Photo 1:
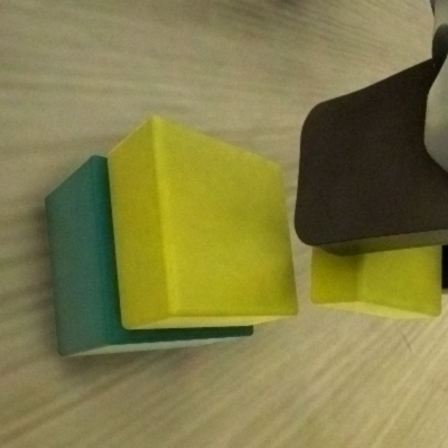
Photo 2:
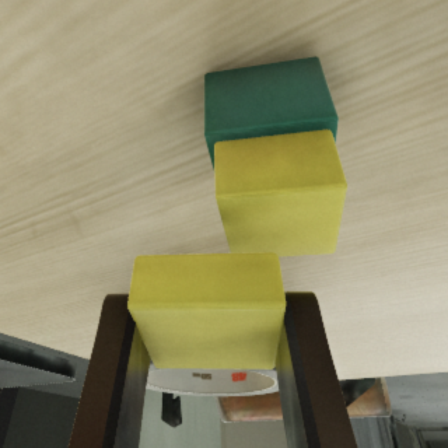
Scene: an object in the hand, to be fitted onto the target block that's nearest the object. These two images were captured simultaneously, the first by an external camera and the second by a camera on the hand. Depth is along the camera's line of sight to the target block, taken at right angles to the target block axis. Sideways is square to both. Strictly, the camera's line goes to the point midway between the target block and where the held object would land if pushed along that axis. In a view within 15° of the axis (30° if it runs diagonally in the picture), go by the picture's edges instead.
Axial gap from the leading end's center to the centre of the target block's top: 14.7 mm
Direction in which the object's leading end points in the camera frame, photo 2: [0.03, -0.68, 0.73]
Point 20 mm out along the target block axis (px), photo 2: (294, 315)
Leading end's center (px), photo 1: (360, 230)
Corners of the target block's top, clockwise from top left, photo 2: (214, 198), (350, 186), (336, 255), (231, 261)

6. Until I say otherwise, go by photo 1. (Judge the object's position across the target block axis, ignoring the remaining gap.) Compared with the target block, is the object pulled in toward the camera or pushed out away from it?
Pushed out

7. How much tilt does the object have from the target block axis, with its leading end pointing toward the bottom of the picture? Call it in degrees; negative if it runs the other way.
-5

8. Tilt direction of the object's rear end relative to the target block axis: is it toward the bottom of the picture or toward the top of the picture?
Down
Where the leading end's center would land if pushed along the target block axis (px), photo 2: (209, 231)

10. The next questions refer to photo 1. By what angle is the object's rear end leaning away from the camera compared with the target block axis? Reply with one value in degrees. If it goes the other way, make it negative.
-3

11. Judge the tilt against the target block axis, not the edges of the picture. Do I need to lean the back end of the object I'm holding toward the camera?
No.
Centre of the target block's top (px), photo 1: (237, 227)

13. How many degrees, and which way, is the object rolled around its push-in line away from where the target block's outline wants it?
6° clockwise.
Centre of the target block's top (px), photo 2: (281, 229)
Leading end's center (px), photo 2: (209, 290)
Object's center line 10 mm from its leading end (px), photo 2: (210, 338)
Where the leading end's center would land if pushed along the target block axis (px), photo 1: (305, 249)
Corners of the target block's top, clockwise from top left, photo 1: (151, 109), (284, 163), (302, 315), (171, 316)
